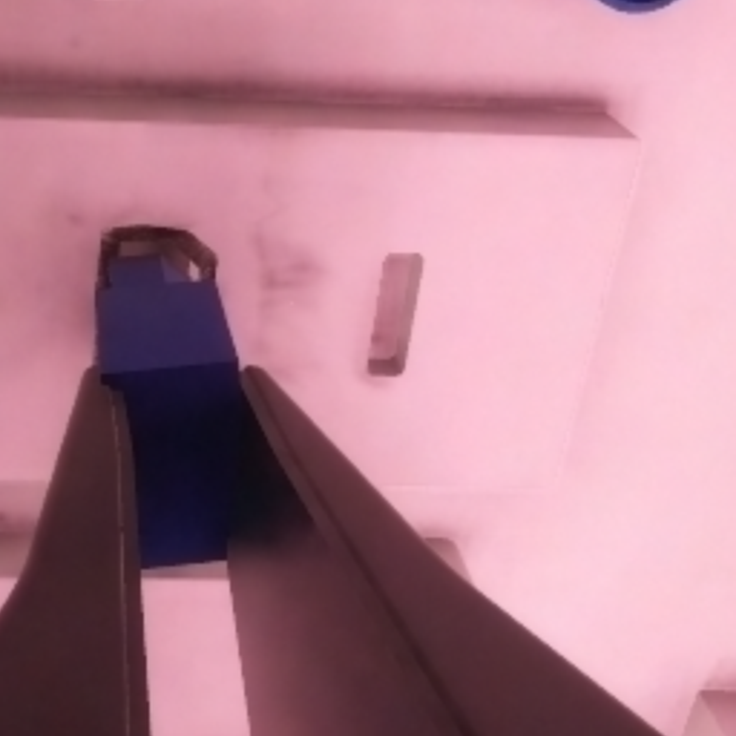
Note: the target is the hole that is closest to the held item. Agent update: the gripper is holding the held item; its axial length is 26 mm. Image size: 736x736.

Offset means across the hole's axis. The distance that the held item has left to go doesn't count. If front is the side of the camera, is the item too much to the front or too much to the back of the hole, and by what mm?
Too much to the front, 3.3 mm.

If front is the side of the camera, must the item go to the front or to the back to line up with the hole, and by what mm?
To the back, 3.3 mm.

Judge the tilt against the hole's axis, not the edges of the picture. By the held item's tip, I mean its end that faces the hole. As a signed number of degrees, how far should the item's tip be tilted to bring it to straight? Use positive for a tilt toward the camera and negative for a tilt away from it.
+2°

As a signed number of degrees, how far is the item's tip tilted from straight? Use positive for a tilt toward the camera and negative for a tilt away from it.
-2°
